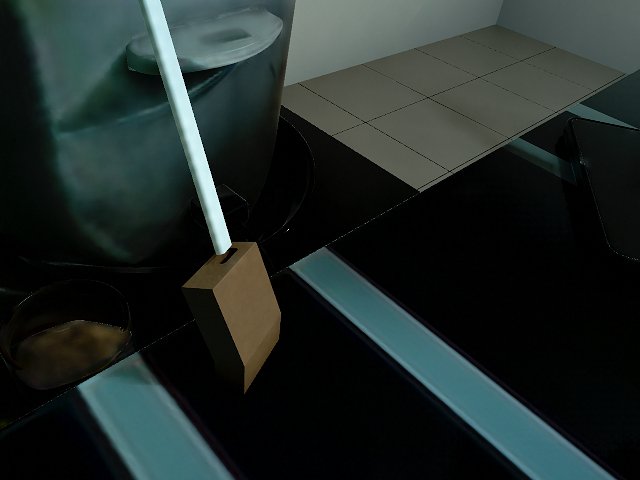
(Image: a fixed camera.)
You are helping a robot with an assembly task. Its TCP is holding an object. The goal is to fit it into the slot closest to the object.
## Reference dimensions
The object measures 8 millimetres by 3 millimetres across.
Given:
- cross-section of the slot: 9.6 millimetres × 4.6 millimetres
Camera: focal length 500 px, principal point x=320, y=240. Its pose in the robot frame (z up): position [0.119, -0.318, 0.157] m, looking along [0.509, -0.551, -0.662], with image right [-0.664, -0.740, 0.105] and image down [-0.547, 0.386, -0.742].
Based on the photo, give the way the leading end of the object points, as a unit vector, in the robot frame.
[-0.43, 0.00, -0.90]

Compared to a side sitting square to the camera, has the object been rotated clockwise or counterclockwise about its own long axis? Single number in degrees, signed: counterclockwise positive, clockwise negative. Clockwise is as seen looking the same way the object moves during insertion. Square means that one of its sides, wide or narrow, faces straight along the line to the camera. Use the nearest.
-29

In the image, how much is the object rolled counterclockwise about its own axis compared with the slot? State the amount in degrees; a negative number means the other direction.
13

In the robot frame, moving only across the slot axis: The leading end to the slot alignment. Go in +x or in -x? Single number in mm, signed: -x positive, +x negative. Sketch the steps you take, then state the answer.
Move right ≈ -0.1 mm, along [-0.32, -0.92, 0.24]
Move away from the camera ≈ 0.5 mm, along [0.87, -0.39, -0.31]
x: -0.1 × -0.32 + 0.5 × 0.87 = 0.5 mm
=> -0.5

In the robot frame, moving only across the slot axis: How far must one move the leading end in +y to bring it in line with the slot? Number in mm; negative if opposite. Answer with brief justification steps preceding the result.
Move right ≈ -0.1 mm, along [-0.32, -0.92, 0.24]
Move away from the camera ≈ 0.5 mm, along [0.87, -0.39, -0.31]
y: -0.1 × -0.92 + 0.5 × -0.39 = -0.1 mm
=> -0.1

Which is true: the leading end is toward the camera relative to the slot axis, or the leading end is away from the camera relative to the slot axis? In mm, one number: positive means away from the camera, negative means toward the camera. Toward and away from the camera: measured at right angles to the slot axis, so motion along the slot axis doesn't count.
-0.5

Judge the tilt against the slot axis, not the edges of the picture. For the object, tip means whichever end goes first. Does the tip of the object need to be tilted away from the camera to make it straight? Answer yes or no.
yes

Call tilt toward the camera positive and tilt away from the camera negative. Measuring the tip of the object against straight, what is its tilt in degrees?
+6°
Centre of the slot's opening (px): x=226, y=255
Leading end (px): x=224, y=249
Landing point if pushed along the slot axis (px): x=226, y=256
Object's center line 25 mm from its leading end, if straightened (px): x=196, y=179
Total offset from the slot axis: 0.5 mm
